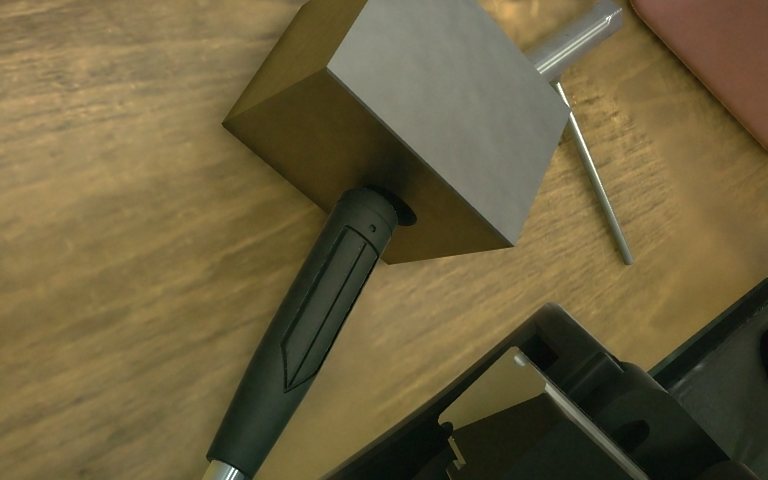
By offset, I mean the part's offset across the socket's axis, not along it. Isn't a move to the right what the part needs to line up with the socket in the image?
Yes
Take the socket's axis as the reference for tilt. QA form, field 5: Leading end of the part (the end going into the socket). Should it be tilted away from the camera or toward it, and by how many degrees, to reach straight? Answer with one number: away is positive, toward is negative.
-6°
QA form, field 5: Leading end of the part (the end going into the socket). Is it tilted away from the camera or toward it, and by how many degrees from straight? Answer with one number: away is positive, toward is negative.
6°
